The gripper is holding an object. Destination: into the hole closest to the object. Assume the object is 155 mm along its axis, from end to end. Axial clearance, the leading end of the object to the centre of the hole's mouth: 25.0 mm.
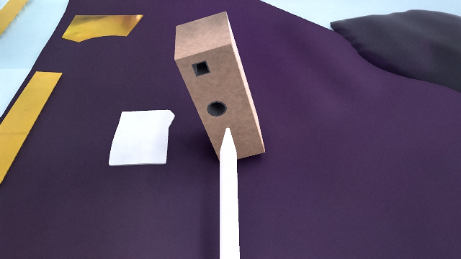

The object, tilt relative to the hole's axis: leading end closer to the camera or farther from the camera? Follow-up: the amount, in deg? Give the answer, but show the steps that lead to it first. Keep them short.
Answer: Leading end at [227, 128]
50 mm back along its center line: [229, 216]
If it were straight, that would be at [236, 203]
The difference has a component of 14.3 px farther from the camera
At about 1.32 px/mm, that's 14.3 / 1.32 = 10.8 mm
Its back end leans asin(10.8 / 50) = 12° that way, so its leading end points closer to the camera
Final answer: Closer, 12 degrees
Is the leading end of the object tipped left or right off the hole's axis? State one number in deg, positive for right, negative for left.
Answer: 5
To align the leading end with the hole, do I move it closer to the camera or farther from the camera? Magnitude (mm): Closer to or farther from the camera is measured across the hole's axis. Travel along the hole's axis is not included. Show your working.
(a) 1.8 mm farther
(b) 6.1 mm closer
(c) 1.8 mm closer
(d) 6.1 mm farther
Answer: Leading end at [227, 128], hole at [216, 108]
Gap along the axis ≈ 25.0 mm
Pushed straight in, it lands at [224, 99]
Its miss has a component of 8.0 px closer to the camera
Scale that way ≈ 1.32 px/mm
Offset = 8.0 / 1.32 = 6.1 mm
Final answer: d
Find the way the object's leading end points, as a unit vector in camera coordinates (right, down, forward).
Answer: [-0.02, -0.82, 0.58]
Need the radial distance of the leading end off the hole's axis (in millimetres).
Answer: 7.8 mm
